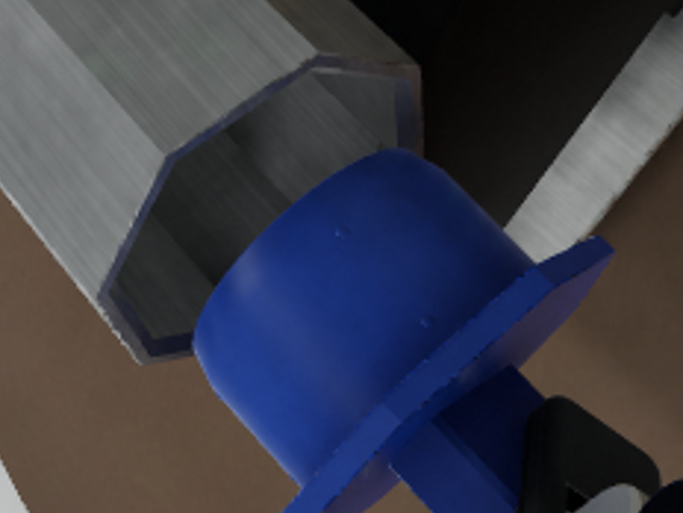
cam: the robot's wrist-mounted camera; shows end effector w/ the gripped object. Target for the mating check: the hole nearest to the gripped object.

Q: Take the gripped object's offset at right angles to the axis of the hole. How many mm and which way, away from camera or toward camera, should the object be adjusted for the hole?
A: 6 mm toward the camera.
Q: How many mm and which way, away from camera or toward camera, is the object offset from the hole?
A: 6 mm away from the camera.
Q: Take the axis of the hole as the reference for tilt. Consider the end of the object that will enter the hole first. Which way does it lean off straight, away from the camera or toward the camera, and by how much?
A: Toward the camera, 9°
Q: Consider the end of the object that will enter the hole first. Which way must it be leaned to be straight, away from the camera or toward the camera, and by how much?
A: Away from the camera, 9°
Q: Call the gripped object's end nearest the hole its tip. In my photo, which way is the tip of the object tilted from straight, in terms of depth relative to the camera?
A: Toward the camera
